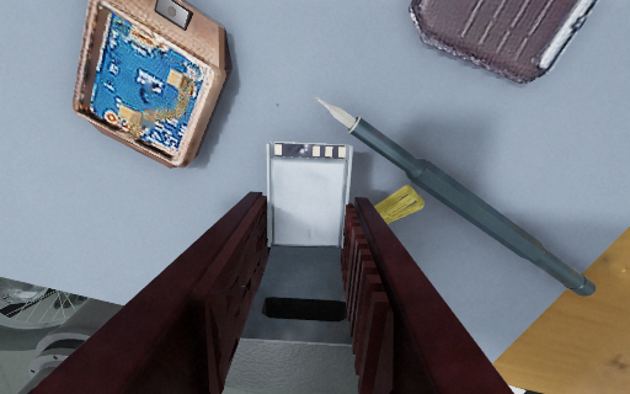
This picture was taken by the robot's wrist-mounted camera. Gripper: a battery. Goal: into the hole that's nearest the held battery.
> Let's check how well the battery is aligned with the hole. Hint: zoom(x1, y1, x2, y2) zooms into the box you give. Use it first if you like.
zoom(190, 90, 430, 330)
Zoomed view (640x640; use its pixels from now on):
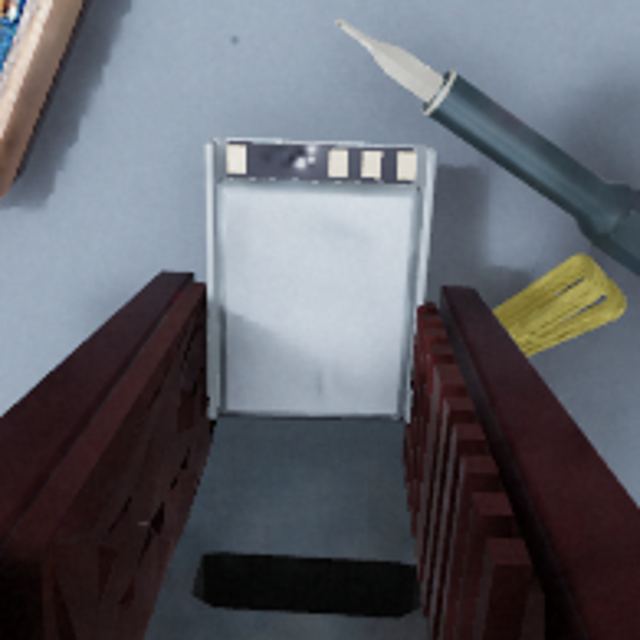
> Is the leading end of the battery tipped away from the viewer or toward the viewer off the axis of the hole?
Toward
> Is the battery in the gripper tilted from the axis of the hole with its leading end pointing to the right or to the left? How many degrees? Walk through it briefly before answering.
Leading end at (311, 417)
30 mm back along its center line: (321, 153)
If it were straight, that would be at (319, 160)
The difference has a component of 1.1 px to the right
At about 10.07 px/mm, that's 1.1 / 10.07 = 0.1 mm
Its back end leans asin(0.1 / 30) = 0° that way
So: 0°
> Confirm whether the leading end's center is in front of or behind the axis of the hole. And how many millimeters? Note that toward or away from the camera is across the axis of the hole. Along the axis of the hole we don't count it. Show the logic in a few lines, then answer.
Leading end at (311, 417), hole at (307, 583)
Gap along the axis ≈ 21.0 mm
Pushed straight in, it lands at (307, 552)
Its miss has a component of 31.1 px away from the viewer
Scale that way ≈ 6.47 px/mm
Offset = 31.1 / 6.47 = 4.8 mm
So: Behind, 4.8 mm
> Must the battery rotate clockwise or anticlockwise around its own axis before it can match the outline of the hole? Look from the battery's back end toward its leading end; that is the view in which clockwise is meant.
Clockwise
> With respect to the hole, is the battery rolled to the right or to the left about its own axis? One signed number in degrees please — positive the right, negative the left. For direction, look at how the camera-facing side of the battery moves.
3
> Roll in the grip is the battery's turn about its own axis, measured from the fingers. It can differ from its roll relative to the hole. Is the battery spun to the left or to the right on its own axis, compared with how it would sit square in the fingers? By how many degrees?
Right, 2°
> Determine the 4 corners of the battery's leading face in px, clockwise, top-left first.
(212, 407), (410, 412), (415, 428), (207, 423)
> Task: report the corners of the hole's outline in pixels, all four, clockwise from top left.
(202, 551), (417, 563), (423, 619), (187, 606)
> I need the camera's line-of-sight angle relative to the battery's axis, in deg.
63°
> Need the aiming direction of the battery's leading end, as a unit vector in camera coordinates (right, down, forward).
[-0.04, 0.96, 0.28]
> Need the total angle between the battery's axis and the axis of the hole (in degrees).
9°
